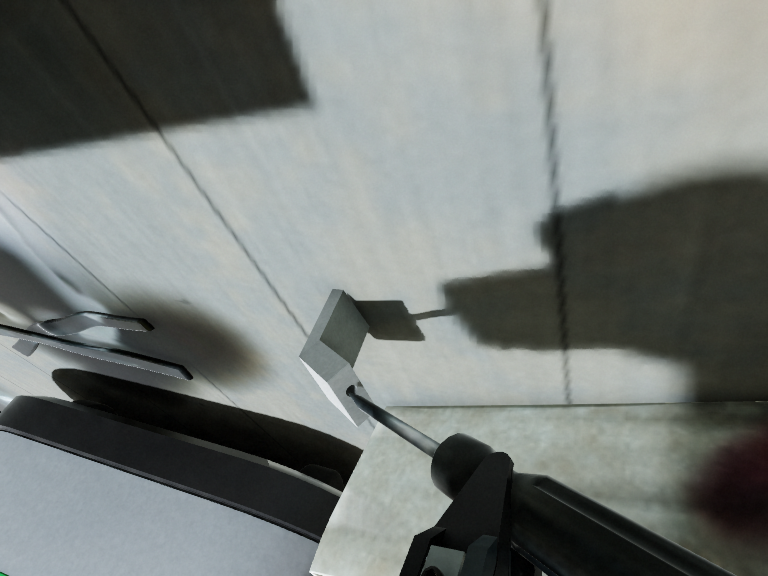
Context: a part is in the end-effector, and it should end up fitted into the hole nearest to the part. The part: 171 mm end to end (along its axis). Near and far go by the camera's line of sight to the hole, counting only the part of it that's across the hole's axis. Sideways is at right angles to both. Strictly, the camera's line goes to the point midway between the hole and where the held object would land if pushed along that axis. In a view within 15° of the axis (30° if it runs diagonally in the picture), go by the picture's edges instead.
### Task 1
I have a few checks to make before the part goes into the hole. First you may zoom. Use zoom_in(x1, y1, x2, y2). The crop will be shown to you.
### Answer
zoom_in(300, 370, 400, 470)
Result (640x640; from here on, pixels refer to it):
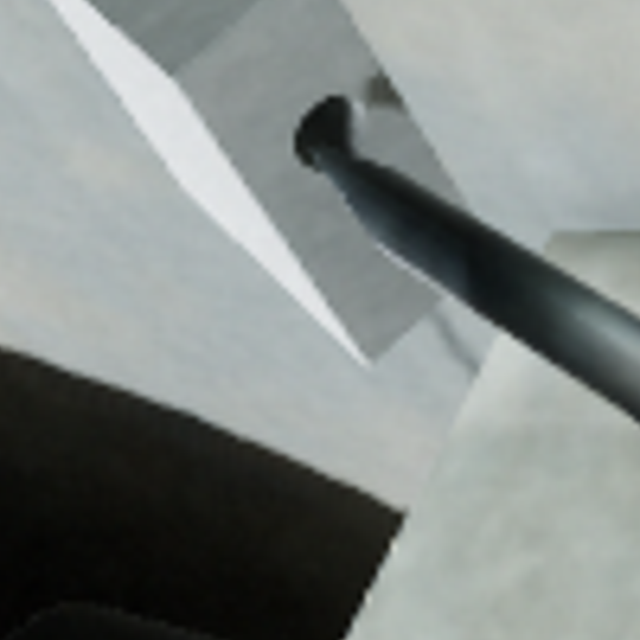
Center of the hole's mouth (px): [330, 134]
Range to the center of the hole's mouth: 23.0 cm
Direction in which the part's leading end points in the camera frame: [-0.51, -0.07, 0.86]
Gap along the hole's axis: 3.5 mm
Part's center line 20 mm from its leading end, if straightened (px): [468, 293]
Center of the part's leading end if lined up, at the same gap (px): [352, 153]
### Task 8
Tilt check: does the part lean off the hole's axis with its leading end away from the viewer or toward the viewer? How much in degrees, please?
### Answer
11 degrees away
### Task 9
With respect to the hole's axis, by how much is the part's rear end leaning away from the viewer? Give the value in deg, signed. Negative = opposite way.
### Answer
-11
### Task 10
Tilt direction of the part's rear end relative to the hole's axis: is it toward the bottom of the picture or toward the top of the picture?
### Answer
Up
